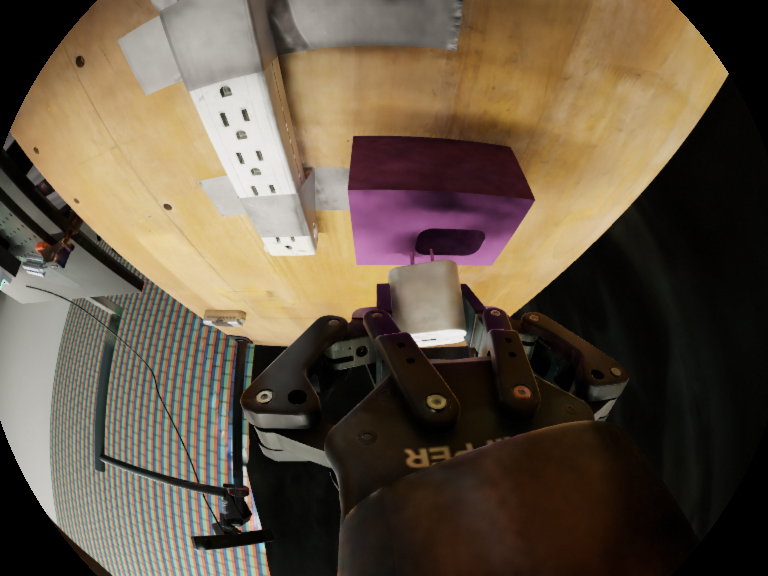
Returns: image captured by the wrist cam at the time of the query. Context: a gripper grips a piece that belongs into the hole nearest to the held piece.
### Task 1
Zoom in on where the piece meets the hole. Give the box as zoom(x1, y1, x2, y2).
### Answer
zoom(320, 180, 540, 400)
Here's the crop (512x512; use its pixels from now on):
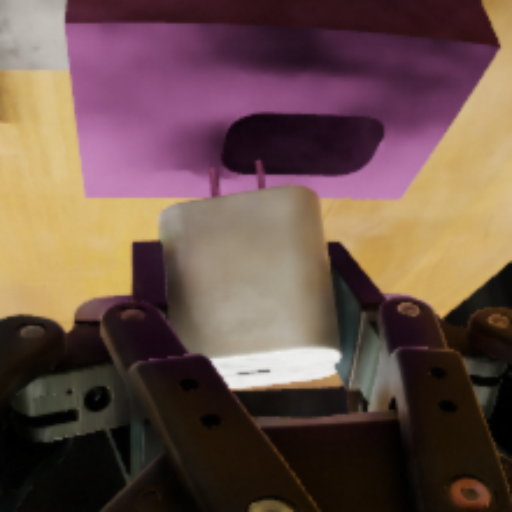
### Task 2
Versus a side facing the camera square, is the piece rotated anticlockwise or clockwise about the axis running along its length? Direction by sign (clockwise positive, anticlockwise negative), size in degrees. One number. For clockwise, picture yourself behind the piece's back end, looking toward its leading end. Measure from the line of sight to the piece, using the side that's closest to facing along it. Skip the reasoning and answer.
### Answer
-8
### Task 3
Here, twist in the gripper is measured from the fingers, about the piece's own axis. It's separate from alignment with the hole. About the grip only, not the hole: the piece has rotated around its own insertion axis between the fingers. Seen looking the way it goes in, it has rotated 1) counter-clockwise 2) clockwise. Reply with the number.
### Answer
1
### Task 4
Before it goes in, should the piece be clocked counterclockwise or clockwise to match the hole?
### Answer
clockwise
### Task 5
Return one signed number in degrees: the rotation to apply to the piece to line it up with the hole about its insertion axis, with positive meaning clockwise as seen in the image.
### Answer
19
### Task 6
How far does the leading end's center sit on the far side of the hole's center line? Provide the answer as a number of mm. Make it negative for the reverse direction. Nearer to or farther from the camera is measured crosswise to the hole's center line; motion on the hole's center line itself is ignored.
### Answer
-6
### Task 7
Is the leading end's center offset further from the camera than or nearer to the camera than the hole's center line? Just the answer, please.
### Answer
nearer
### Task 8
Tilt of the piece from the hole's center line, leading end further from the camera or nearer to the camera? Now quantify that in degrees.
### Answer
1 degree further
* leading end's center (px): (236,167)
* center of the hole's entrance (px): (302,146)
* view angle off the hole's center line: 57 degrees
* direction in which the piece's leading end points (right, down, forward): [-0.01, -0.89, 0.45]
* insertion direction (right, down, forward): [-0.02, -0.90, 0.43]
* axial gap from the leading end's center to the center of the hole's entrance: 8 mm
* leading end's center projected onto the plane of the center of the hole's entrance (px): (234,142)
